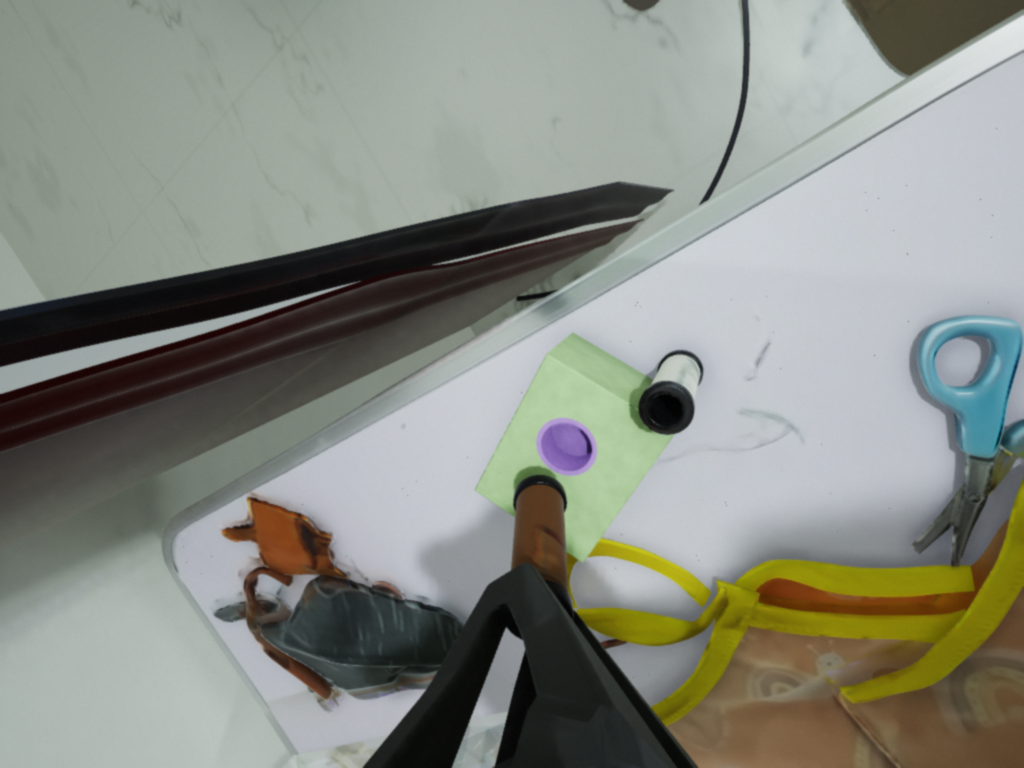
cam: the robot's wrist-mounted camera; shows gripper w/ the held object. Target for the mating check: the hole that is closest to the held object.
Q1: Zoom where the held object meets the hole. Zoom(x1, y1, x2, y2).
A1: zoom(390, 360, 650, 620)
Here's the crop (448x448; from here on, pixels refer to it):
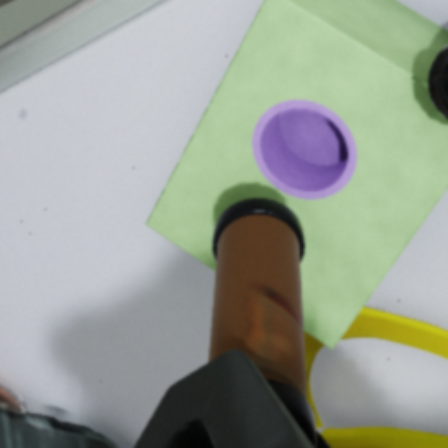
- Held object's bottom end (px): (258, 235)
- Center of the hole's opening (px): (303, 150)
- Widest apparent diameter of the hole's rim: 92 px
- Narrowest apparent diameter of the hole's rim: 79 px
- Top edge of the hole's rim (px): (304, 108)
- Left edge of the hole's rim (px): (260, 143)
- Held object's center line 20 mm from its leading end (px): (259, 297)
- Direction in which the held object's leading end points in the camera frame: [0.04, -0.38, 0.92]
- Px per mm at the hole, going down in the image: 3.9
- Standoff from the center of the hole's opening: 33.9 mm
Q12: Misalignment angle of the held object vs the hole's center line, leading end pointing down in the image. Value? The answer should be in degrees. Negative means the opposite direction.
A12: -4
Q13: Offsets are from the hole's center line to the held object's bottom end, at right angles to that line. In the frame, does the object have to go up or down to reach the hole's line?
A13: It has to go up in the frame.
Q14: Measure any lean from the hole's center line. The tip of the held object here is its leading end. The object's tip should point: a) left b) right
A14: b
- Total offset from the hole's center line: 4.1 mm
